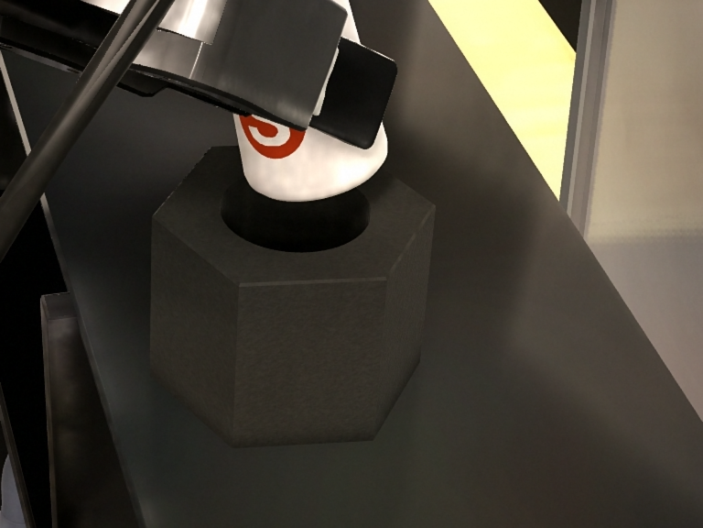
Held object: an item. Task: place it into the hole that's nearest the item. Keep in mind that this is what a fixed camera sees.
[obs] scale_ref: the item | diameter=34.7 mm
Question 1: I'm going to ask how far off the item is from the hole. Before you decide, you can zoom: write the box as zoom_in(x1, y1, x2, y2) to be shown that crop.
zoom_in(100, 0, 460, 360)
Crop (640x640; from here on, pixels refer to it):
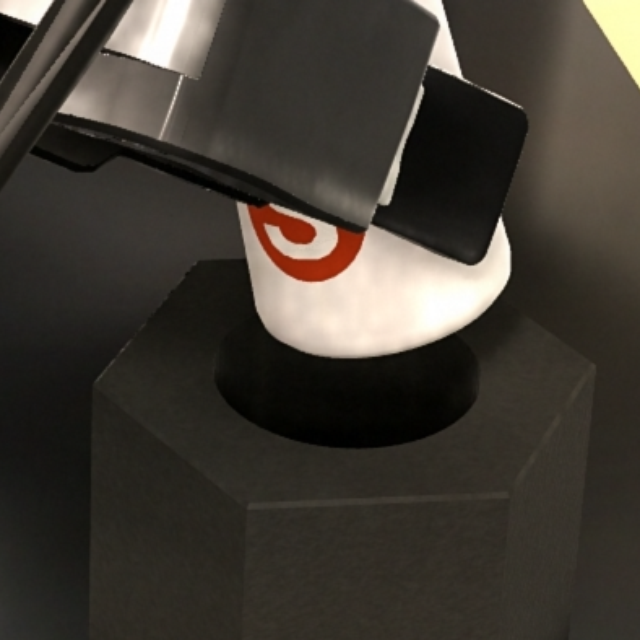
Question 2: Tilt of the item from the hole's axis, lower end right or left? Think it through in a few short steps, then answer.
Lower end at (388,301)
10 mm back along its center line: (373,235)
If it were straight, that would be at (392,237)
The difference has a component of 19.4 px left
At about 7.56 px/mm, that's 19.4 / 7.56 = 2.6 mm
Its top leans asin(2.6 / 10) = 15° that way, so its lower end points right
Answer: Right
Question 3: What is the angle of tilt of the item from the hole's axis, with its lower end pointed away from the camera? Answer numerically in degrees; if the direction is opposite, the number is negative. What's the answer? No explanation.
-4
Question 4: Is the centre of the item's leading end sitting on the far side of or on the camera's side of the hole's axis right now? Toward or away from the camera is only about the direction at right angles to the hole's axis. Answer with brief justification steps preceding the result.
Lower end at (388,301), hole at (347,371)
Gap along the axis ≈ 9.7 mm
Pushed straight in, it lands at (384,361)
Its miss has a component of 11.8 px away from the camera
Scale that way ≈ 4.11 px/mm
Offset = 11.8 / 4.11 = 2.9 mm
Answer: Far side
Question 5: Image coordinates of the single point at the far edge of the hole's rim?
(352,298)
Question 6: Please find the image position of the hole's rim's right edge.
(481,379)
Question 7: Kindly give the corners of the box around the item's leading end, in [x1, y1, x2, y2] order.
[268, 240, 509, 365]
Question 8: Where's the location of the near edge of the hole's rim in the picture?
(342,448)
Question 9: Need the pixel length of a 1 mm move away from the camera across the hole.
4.1
